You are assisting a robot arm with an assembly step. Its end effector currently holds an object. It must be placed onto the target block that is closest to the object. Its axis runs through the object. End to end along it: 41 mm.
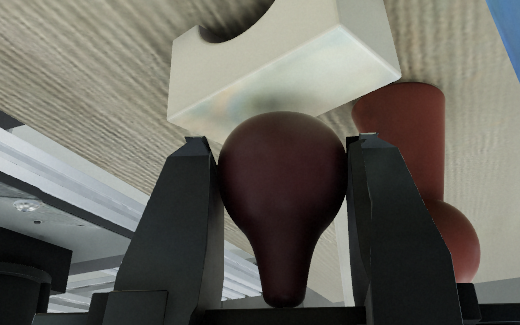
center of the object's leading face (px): (282, 142)
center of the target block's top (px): (279, 101)
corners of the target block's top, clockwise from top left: (164, 122), (340, 25), (404, 78), (238, 153)
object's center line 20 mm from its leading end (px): (283, 213)
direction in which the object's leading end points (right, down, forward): [-0.01, -0.75, 0.66]
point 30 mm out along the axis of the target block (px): (287, 209)
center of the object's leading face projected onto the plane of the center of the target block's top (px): (280, 107)
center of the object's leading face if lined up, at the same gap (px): (282, 136)
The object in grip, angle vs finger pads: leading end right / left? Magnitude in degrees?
0 degrees
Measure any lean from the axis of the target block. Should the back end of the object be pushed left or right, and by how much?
Right, 3°
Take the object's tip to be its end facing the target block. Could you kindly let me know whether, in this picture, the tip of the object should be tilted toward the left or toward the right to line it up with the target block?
The tip should be tilted toward the left.
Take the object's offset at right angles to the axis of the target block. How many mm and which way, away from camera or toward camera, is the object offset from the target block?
3.1 mm away from the camera.
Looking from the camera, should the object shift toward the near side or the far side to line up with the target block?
Near side
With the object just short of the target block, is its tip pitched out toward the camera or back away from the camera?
Back away from the camera
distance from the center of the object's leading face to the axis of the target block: 3.1 mm
